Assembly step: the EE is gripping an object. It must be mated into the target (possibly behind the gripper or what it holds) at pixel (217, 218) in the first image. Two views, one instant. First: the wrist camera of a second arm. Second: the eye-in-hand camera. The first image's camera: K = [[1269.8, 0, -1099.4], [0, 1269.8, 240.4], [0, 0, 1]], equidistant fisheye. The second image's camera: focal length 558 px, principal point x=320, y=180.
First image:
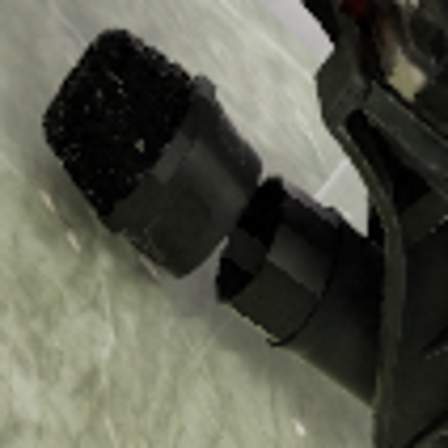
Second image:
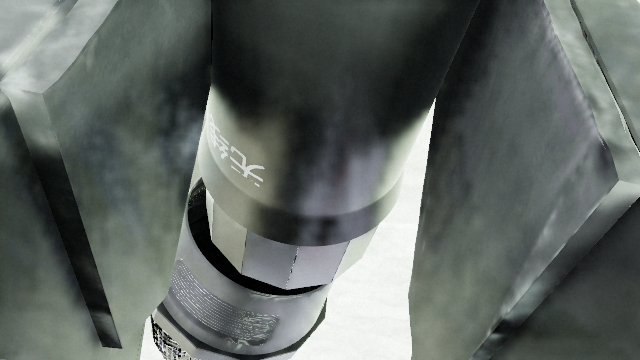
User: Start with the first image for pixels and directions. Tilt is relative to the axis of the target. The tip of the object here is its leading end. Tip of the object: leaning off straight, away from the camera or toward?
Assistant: Toward

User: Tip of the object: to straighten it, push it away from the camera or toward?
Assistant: Away

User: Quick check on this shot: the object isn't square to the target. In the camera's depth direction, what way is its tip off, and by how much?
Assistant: Toward the camera, 7.8°

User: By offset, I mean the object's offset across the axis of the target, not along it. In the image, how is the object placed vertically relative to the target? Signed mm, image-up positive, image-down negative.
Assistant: +2 mm

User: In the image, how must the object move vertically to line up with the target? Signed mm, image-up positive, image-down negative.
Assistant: -2 mm

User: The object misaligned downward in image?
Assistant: No

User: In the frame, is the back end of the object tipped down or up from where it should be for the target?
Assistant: up

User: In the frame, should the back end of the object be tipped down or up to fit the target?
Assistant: down

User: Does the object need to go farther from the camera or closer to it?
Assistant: Farther from the camera, by 4 mm.
